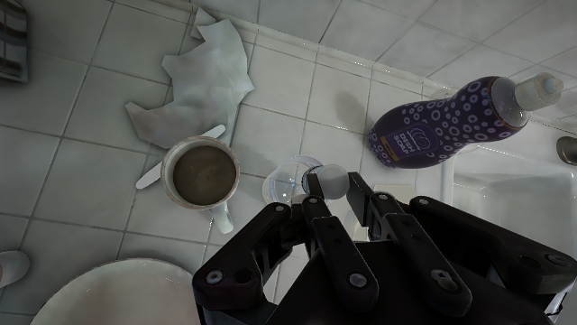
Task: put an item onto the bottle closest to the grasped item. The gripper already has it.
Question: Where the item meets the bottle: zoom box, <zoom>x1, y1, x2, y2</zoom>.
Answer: <zoom>280, 140, 380, 240</zoom>
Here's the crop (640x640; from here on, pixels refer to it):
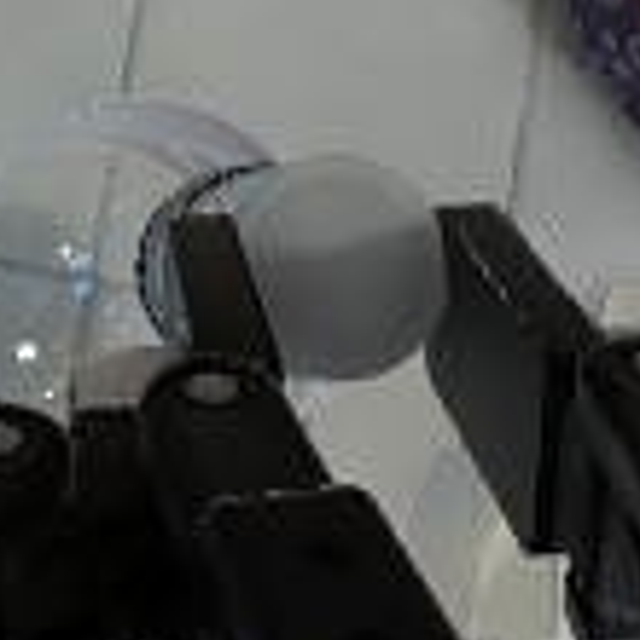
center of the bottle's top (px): [275, 262]
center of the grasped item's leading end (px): [314, 272]
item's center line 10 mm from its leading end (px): [332, 267]
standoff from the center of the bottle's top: 0.0116 m
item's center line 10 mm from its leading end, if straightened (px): [348, 265]
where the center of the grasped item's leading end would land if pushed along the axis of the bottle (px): [279, 278]
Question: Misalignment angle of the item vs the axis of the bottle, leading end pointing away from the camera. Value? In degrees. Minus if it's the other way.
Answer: +10
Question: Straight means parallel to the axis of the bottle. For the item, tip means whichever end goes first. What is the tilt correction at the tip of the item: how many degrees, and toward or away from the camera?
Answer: 10° toward the camera
